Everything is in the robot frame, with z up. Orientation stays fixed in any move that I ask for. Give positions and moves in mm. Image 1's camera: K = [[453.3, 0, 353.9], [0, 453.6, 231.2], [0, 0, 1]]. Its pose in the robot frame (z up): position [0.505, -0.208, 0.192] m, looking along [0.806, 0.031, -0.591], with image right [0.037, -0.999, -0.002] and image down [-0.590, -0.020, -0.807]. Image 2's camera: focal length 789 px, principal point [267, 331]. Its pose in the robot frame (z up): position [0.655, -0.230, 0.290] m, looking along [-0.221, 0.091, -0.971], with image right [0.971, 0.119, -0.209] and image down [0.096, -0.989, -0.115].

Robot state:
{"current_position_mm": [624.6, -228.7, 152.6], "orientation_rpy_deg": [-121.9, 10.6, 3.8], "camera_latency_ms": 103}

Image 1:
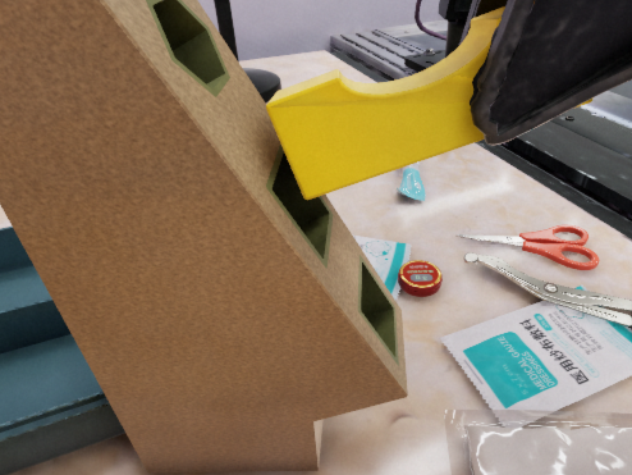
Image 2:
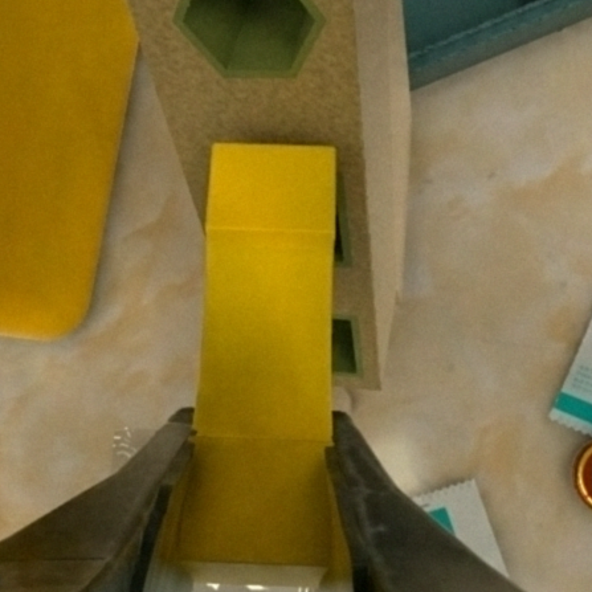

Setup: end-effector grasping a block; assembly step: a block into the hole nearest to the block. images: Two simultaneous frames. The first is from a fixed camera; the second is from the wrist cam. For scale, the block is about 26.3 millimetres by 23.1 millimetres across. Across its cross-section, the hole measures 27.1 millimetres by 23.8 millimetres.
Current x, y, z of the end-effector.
[624.6, -228.7, 152.6]
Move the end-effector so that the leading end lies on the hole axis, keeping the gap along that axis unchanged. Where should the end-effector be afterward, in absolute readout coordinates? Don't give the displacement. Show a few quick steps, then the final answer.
Now at [624.6, -228.7, 152.6]
Move by [-0.4, -8.2, -15.7]
x: 624.6 - 0.4 = 624.2
y: -228.7 - 8.2 = -236.9
z: 152.6 - 15.7 = 136.9
Final answer: [624.2, -236.9, 136.9]
